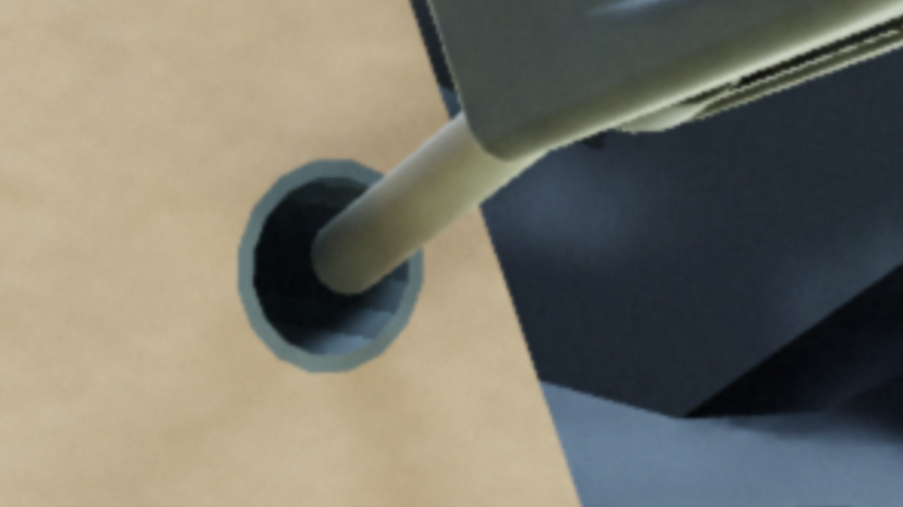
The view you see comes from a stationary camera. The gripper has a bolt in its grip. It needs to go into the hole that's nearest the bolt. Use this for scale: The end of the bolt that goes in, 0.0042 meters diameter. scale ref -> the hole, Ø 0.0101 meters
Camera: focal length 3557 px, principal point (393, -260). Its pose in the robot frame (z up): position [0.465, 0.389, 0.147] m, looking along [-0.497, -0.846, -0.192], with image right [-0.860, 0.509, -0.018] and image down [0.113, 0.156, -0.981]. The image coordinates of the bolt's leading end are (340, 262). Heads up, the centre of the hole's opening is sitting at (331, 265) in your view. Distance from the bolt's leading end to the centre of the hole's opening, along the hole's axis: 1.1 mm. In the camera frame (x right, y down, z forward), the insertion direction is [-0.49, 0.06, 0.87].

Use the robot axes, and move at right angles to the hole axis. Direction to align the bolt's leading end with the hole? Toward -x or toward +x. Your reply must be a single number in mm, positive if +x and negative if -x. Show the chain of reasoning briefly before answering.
Move toward the bottom of the picture ≈ 0.3 mm, along [0.31, 0.20, -0.93]
Move away from the viewer ≈ 0.1 mm, along [-0.95, 0.07, -0.30]
x: 0.3 × 0.31 + 0.1 × -0.95 = 0.0 mm
Answer: 0.0
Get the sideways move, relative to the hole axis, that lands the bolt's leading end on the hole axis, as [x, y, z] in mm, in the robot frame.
[0.0, 0.1, -0.3]
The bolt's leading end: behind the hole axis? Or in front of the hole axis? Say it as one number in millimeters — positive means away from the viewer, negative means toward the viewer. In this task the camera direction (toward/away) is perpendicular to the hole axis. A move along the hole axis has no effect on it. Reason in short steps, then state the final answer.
Leading end at (340, 262), hole at (331, 265)
Gap along the axis ≈ 1.1 mm
Pushed straight in, it lands at (331, 260)
Its miss has a component of 1.4 px toward the viewer
Scale that way ≈ 15.26 px/mm
Offset = 1.4 / 15.26 = 0.1 mm
Answer: -0.1
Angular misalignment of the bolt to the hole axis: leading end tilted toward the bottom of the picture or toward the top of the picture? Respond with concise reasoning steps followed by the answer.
Leading end at (340, 262)
20 mm back along its center line: (463, 164)
If it were straight, that would be at (525, 289)
The difference has a component of 114.3 px toward the top of the picture
At about 19.34 px/mm, that's 114.3 / 19.34 = 5.9 mm
Its back end leans asin(5.9 / 20) = 17° that way, so its leading end points toward the bottom of the picture
Answer: Down
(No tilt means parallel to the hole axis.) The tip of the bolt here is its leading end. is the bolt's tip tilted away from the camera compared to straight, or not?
yes
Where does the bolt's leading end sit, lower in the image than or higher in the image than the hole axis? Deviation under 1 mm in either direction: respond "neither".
neither
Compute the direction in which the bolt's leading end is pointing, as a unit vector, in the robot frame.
[-0.10, -0.84, -0.53]
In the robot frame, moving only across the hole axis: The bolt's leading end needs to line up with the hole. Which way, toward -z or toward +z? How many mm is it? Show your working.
Move toward the bottom of the picture ≈ 0.3 mm, along [0.31, 0.20, -0.93]
Move away from the viewer ≈ 0.1 mm, along [-0.95, 0.07, -0.30]
z: 0.3 × -0.93 + 0.1 × -0.3 = -0.3 mm
Answer: 0.3 mm -z
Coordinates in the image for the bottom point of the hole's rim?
(318, 355)
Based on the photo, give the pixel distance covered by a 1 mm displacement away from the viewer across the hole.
15.3
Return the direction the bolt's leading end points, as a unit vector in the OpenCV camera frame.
[-0.33, 0.38, 0.86]
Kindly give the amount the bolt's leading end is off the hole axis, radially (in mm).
0.3
